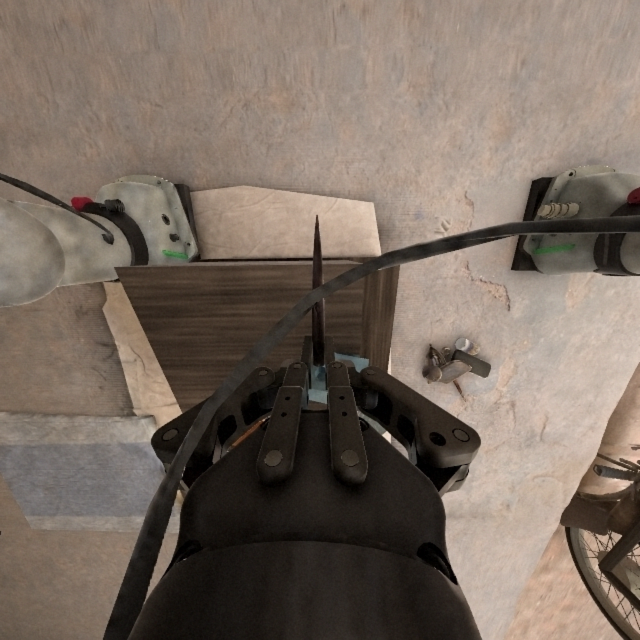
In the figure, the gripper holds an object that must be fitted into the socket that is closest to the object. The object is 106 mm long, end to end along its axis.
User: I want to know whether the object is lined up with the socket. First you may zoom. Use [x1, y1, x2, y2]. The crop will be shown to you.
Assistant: [270, 280, 390, 400]
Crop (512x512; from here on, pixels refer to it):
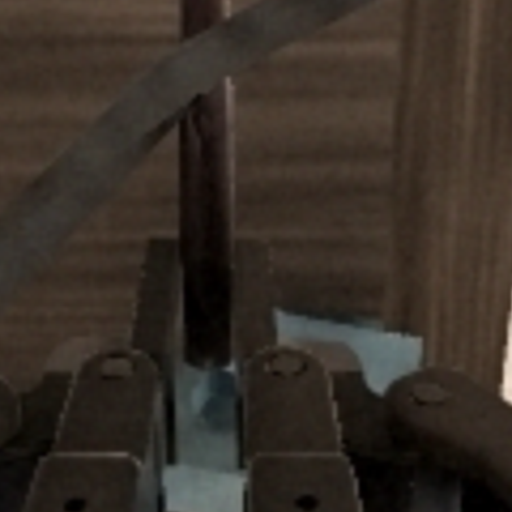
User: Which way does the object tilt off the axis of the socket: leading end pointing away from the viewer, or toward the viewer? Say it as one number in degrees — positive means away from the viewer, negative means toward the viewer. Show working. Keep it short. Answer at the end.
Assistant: If it were straight, the object would be seen about 32° from end-on
It's seen about 50° from end-on
Its rear end leans 50 - 32 = 18° away from the viewer, so its leading end points toward the viewer
Answer: -18
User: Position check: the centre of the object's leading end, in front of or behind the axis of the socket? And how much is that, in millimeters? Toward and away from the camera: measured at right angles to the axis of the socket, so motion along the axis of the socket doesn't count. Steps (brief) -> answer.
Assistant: Leading end at (208, 352), socket at (227, 398)
Gap along the axis ≈ 26.9 mm
Pushed straight in, it lands at (210, 421)
Its miss has a component of 22.0 px toward the viewer
Scale that way ≈ 4.32 px/mm
Offset = 22.0 / 4.32 = 5.1 mm
Answer: 5.1 mm in front
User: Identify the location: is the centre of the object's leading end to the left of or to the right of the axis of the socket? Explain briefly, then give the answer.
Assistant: Leading end at (208, 352), socket at (227, 398)
Gap along the axis ≈ 26.9 mm
Pushed straight in, it lands at (210, 421)
Its miss has a component of 17.3 px to the left
Scale that way ≈ 4.74 px/mm
Offset = 17.3 / 4.74 = 3.6 mm
Answer: left
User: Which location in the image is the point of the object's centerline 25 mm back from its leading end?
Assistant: (207, 240)
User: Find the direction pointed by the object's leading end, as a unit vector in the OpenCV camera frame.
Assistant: [0.01, 0.88, 0.47]
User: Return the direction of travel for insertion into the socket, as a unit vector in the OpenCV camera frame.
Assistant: [0.01, 0.68, 0.73]
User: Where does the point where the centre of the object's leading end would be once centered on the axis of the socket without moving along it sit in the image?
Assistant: (227, 329)
